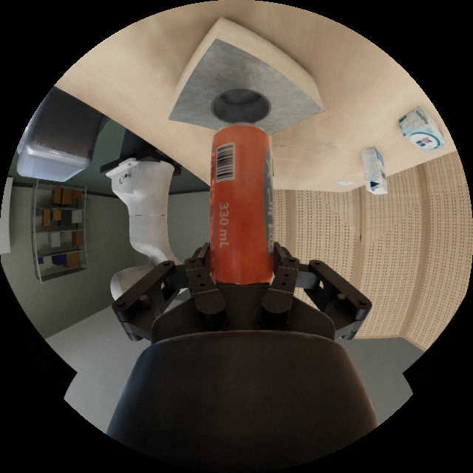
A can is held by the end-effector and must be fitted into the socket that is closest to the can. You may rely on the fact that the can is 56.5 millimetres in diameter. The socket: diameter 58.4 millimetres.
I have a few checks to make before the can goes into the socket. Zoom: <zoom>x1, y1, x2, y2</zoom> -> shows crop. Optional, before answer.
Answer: <zoom>140, 60, 400, 320</zoom>
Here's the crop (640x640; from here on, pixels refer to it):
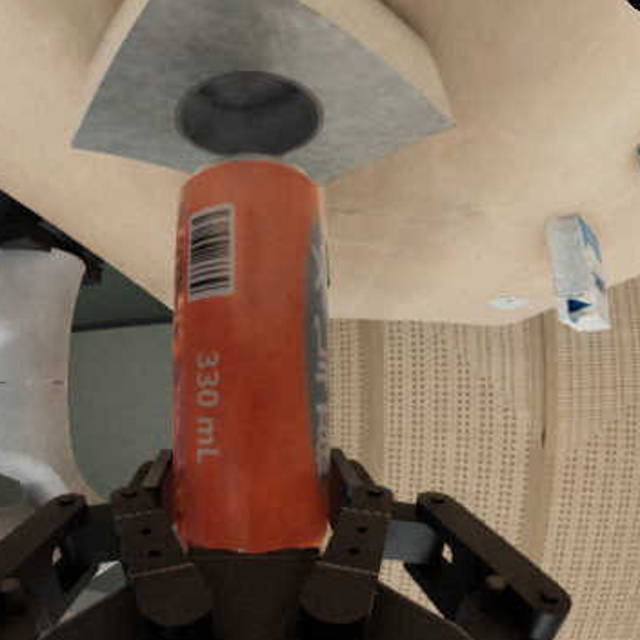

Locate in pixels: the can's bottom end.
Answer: [249, 186]

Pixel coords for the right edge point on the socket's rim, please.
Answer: [317, 122]

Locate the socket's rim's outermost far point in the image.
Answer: [250, 157]

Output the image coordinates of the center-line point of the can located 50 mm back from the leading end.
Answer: [250, 300]

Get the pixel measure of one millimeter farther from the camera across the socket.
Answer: 1.4

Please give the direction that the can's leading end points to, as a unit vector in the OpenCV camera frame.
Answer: [0.00, -1.00, -0.05]

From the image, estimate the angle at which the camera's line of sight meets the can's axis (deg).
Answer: 58 degrees

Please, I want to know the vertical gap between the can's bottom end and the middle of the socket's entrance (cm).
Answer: 3.31 cm

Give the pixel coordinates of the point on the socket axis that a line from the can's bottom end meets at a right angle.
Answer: [250, 181]

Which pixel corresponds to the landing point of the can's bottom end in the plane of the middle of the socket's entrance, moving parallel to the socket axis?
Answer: [248, 126]

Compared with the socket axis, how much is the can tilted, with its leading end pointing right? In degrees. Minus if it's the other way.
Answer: 0

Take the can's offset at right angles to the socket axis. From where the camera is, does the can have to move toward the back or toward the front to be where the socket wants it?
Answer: front

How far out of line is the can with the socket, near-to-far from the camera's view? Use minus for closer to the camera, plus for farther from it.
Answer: +3.9 mm

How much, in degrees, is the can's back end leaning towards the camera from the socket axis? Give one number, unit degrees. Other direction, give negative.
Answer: 1

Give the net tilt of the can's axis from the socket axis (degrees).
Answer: 1 degree
